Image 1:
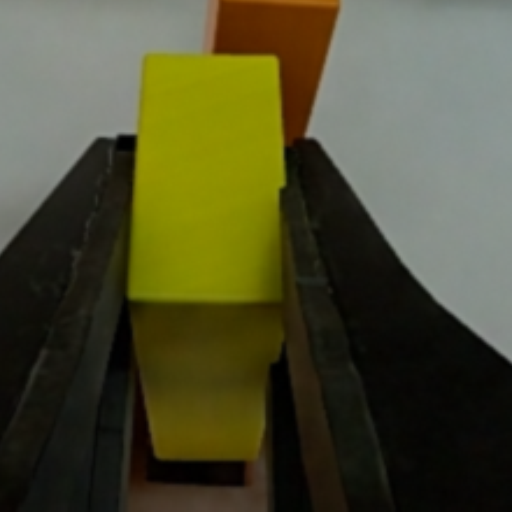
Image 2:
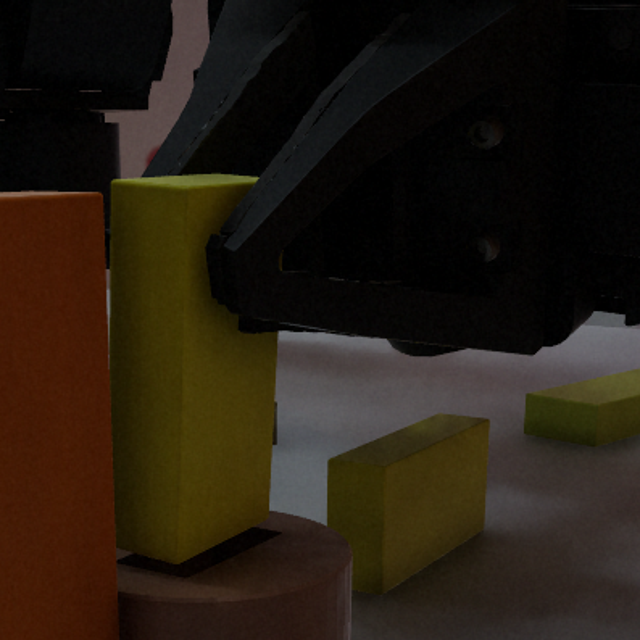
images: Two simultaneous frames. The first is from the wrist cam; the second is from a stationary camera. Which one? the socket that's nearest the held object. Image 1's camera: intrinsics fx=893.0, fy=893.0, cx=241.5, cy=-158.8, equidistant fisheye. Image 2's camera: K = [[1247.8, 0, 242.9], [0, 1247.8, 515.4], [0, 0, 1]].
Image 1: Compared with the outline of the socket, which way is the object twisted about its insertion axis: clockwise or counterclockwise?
It's twisted counterclockwise.
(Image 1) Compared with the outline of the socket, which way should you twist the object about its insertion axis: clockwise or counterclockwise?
Twist it clockwise.
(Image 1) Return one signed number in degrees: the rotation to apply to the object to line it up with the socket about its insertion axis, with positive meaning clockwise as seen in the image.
2
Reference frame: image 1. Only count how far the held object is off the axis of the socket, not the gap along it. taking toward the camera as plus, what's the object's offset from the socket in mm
-2.6 mm
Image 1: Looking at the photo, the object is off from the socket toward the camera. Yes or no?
No
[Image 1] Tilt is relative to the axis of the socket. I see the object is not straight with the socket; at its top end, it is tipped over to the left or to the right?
It is tipped to the left.
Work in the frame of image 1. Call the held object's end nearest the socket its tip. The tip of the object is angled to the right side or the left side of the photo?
It is angled to the right side.
